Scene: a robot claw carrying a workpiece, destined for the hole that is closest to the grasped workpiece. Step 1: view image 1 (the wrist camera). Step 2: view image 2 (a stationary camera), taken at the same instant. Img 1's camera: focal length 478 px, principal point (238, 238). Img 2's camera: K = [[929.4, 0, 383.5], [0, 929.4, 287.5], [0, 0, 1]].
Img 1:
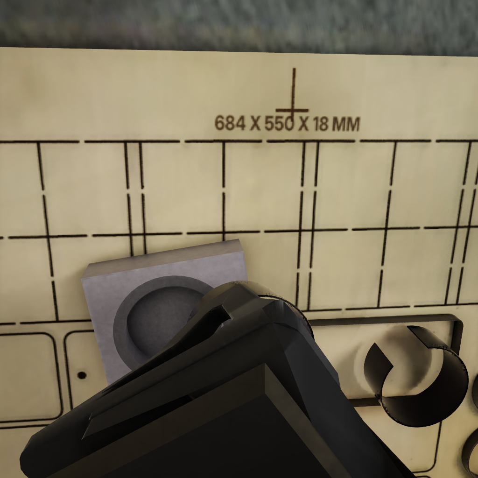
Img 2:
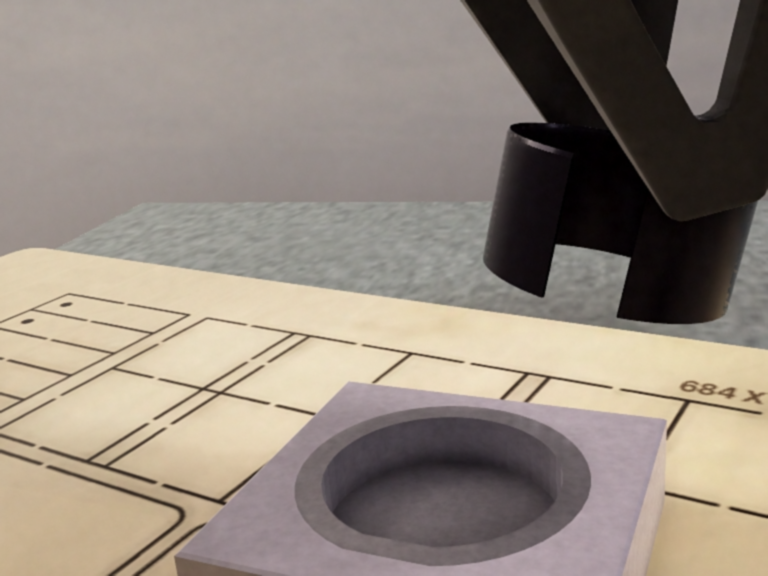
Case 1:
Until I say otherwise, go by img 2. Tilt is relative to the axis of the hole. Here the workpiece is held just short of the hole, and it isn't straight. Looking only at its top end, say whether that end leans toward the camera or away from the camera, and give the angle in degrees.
Away from the camera, 3.4°

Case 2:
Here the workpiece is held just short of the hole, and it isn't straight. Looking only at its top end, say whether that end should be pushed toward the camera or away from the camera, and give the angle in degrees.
Toward the camera, 3.4°

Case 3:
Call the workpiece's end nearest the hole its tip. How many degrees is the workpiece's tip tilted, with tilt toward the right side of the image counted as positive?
-12.7°

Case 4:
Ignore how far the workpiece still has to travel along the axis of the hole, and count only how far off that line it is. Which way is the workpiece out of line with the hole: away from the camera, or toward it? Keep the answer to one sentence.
It is out of line away from the camera.

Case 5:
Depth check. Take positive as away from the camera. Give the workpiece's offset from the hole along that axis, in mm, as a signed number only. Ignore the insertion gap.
+4.5

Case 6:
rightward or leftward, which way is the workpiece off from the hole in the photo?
rightward

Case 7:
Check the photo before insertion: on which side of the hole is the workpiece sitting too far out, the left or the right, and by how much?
The right, 30.9 mm
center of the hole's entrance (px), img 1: (174, 332)
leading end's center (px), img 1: (239, 334)
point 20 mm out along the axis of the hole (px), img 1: (173, 353)
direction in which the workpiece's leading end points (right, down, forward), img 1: [-0.29, -0.13, 0.95]
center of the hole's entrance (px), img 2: (440, 474)
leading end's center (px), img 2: (602, 278)
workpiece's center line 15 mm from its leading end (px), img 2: (621, 197)
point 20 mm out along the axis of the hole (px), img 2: (434, 381)
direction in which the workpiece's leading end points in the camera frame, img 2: [-0.15, 0.94, 0.31]
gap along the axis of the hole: 3.76 cm
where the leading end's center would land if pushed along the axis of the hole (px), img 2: (601, 461)
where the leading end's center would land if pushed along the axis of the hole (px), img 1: (229, 296)
